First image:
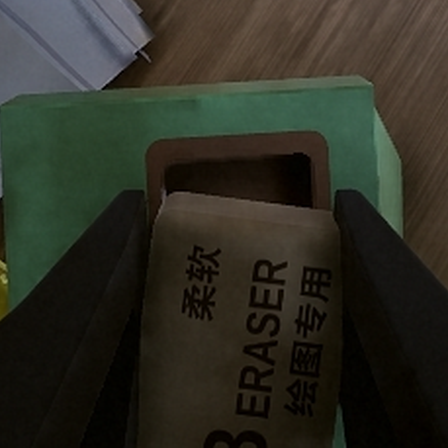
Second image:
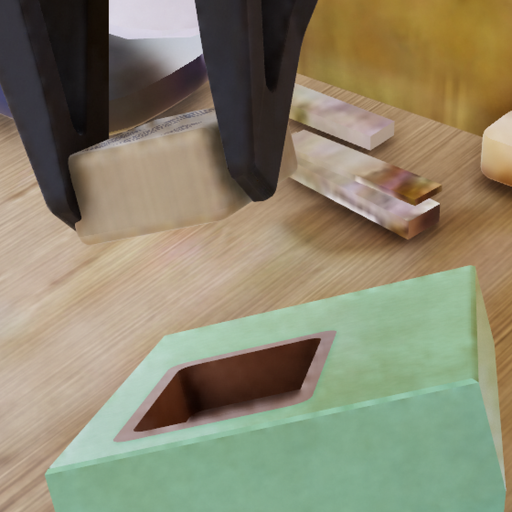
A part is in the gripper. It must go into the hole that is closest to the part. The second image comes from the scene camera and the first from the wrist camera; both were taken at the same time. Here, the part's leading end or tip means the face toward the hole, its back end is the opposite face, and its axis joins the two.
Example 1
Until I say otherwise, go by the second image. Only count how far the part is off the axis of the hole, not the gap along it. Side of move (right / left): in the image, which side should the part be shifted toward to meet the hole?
Left

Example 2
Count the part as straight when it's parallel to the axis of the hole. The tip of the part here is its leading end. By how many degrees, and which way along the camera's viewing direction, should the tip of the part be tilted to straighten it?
2° toward the camera

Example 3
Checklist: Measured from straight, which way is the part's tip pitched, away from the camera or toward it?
The tip is pitched 2° away from the camera.

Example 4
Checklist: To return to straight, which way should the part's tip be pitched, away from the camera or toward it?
The tip should be pitched 2° toward the camera.

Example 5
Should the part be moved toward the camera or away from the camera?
away from the camera

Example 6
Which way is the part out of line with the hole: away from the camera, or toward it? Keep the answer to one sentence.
It is out of line toward the camera.

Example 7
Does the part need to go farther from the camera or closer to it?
Farther from the camera, by 0.9 mm.
